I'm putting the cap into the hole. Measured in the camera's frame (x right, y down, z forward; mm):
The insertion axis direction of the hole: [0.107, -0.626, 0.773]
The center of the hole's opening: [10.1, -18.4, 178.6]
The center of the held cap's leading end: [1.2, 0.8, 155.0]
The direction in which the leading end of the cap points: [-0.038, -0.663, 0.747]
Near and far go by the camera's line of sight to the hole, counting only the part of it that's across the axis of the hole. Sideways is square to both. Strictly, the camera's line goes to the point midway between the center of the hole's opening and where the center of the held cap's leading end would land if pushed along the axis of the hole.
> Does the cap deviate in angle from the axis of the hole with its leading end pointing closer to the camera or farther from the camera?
closer
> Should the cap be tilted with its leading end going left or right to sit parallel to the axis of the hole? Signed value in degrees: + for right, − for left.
9
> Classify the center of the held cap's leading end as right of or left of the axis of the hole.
left
